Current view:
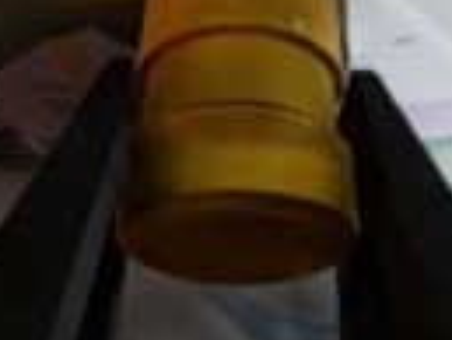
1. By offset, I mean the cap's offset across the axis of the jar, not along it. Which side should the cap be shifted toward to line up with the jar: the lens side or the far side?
the lens side
